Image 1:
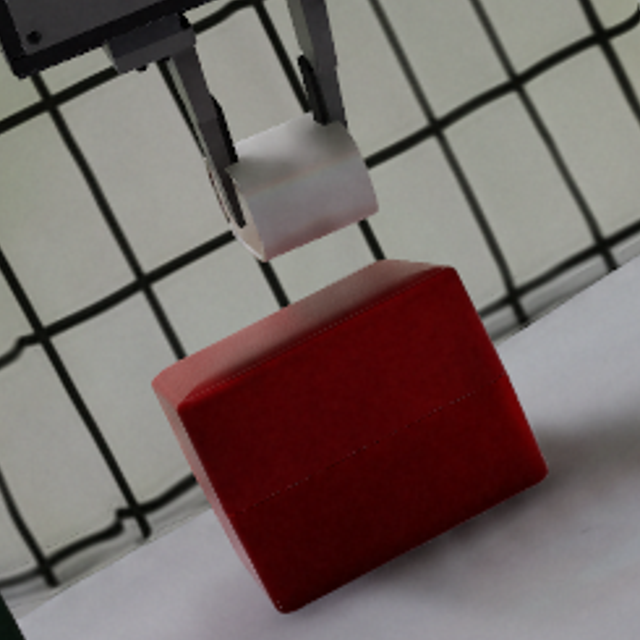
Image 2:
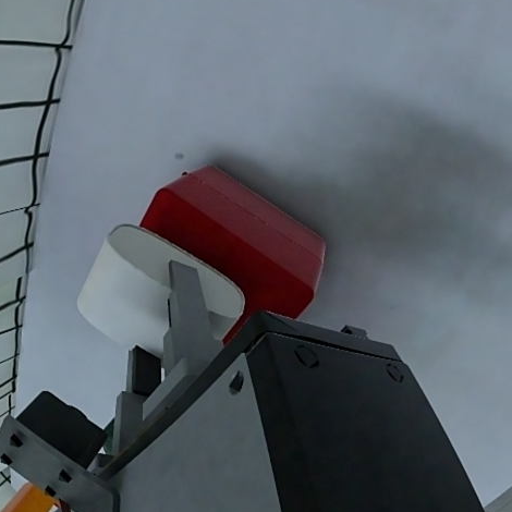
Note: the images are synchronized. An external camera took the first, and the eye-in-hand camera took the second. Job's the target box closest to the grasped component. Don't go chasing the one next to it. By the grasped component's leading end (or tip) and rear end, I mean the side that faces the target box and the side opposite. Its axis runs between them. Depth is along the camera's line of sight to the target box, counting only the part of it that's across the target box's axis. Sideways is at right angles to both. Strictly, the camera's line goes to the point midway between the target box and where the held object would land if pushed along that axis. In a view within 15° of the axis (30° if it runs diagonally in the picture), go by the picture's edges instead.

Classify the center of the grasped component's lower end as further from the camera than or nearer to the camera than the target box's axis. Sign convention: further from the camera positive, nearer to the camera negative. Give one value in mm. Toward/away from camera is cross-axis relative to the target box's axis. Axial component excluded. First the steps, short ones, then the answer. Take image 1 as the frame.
Image 1: leading end at x=306, y=231, target box at x=288, y=318
Image 2: leading end at x=169, y=283, target box at x=191, y=306
Let g be the gap along the axis, d the offset away from image 1's camera, and s the offset to the right in image 1
s ≈ 18.9 mm
In image 1 it looks 24.4 mm out along the axis: 0.99 g + 0.12 d = 24.4
In image 2 it looks -16.0 mm across the axis (right is positive): -1.0 d + 0.08 s = -16.0
Solving: g = 22.5 mm, d = 17.5 mm
So: 17.5
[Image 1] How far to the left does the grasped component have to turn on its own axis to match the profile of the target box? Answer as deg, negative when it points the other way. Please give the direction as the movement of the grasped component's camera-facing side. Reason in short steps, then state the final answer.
Across its leading end, its midline runs from x=251, y=254 to x=361, y=208
Matched to the target box, that would run from x=251, y=254 to x=361, y=208
So it's rolled about 0°
So: 0
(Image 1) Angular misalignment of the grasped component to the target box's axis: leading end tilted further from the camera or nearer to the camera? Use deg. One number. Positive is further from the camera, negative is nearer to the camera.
9
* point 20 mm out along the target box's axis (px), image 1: x=263, y=265
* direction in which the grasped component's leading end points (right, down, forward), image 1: [0.34, 0.87, 0.35]
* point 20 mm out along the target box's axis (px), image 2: x=176, y=323
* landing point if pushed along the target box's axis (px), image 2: x=187, y=266
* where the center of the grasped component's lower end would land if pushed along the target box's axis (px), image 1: x=334, y=289
